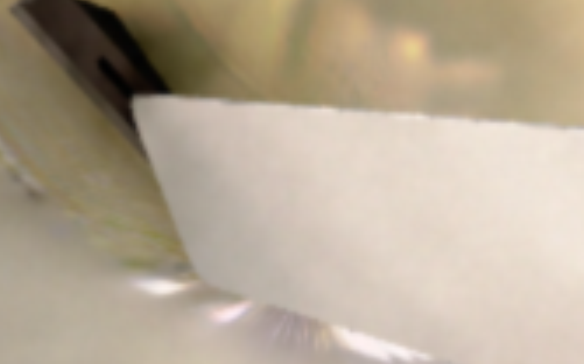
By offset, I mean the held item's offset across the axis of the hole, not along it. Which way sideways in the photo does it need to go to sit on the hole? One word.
right

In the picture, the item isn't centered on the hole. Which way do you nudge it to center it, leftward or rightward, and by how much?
Rightward, 2 mm

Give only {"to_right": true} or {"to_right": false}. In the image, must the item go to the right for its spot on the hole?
{"to_right": true}

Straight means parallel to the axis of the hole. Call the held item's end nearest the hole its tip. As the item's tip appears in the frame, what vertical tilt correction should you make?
Tip tilted down

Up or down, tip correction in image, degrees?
Down 2°

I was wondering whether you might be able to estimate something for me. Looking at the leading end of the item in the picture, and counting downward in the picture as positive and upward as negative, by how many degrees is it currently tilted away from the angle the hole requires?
-2°

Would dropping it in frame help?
No

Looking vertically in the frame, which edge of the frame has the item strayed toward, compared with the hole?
The bottom edge

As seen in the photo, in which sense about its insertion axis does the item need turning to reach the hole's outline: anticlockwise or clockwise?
anticlockwise

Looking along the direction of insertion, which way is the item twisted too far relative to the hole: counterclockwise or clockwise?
clockwise

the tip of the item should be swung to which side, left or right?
right

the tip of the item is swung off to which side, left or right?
left

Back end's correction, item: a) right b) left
b
